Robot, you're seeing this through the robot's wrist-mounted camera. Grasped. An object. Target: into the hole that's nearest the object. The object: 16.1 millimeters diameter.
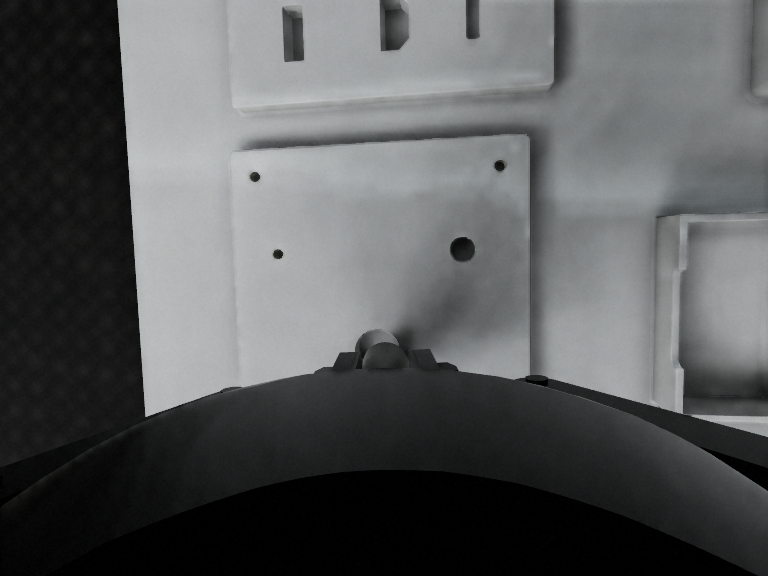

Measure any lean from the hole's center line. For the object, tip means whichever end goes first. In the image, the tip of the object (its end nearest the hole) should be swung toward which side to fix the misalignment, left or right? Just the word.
right

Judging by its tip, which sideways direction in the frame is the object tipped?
Left

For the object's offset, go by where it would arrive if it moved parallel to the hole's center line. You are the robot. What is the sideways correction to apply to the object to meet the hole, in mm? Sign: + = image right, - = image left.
-4 mm

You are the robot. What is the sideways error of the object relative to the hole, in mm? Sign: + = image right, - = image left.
+4 mm

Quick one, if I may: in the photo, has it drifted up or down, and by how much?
Down, 3 mm

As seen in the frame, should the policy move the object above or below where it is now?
Above
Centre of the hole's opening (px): (377,352)
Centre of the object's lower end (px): (385,363)
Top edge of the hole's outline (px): (377,329)
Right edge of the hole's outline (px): (400,353)
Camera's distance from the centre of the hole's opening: 19.1 cm
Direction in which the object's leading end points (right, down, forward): [0.00, -0.16, 0.99]
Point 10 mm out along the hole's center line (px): (372,358)
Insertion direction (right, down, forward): [0.16, -0.09, 0.98]
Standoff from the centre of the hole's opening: 0.006 m
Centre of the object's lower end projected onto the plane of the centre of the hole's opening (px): (387,359)
